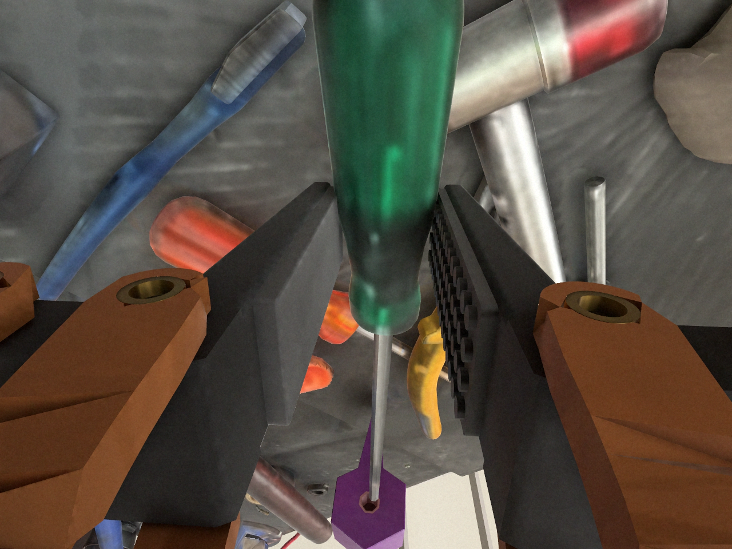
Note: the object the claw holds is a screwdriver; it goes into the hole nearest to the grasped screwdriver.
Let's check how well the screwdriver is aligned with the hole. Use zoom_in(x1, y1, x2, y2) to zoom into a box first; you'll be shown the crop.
zoom_in(320, 440, 420, 540)
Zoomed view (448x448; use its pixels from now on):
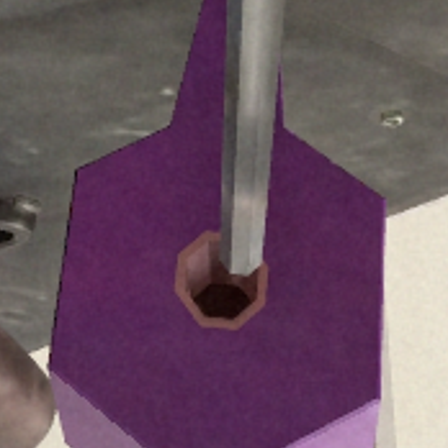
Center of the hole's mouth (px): (221, 279)
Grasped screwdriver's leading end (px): (241, 255)
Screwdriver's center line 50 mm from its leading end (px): (243, 40)
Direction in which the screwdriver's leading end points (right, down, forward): [0.01, 0.77, 0.64]
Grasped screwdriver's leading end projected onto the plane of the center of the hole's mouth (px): (242, 320)
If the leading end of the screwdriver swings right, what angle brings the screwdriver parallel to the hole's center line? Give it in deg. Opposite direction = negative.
1
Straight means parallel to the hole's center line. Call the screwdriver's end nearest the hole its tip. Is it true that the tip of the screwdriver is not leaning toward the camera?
No
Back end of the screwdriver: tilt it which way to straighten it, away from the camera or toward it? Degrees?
Toward the camera, 3°
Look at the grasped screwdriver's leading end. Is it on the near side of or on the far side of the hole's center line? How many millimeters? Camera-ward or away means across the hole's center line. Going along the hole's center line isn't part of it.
Near side, 5 mm
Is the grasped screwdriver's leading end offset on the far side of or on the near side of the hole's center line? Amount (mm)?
Near side, 5 mm
